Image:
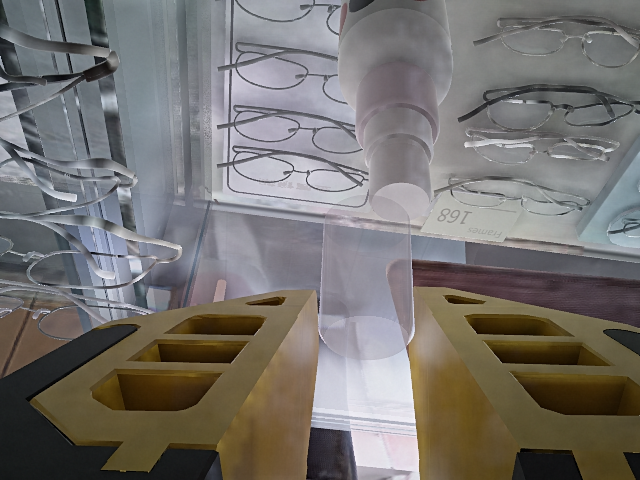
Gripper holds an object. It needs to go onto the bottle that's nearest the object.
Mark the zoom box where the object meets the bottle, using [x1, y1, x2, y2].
[270, 60, 580, 370]
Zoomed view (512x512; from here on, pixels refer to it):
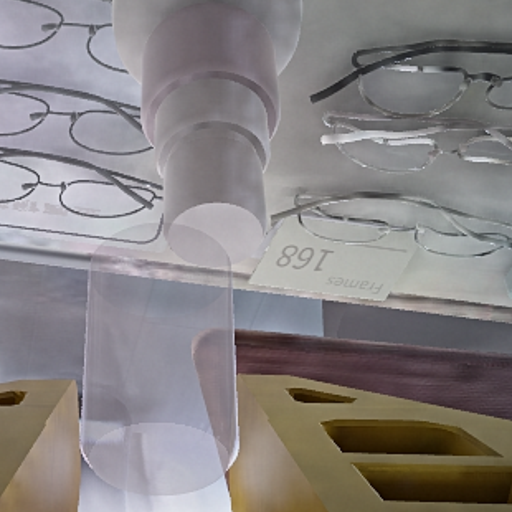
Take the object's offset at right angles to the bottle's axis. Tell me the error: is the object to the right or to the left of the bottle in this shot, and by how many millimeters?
To the left, 6.6 millimeters
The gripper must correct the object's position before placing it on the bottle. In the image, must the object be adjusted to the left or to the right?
To the right
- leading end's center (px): (159, 272)
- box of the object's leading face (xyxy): [89, 222, 231, 317]
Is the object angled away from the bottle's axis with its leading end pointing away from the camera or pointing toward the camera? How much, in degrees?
away, 1°
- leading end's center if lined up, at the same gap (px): (217, 287)
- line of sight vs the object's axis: 48°
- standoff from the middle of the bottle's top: 8.2 mm
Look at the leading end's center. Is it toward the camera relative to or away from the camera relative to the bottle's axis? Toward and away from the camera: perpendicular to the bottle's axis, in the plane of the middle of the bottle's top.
toward
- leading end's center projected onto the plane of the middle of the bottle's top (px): (160, 221)
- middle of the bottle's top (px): (215, 236)
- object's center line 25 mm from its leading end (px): (158, 460)
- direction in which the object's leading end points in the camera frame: [0.05, -0.76, 0.65]
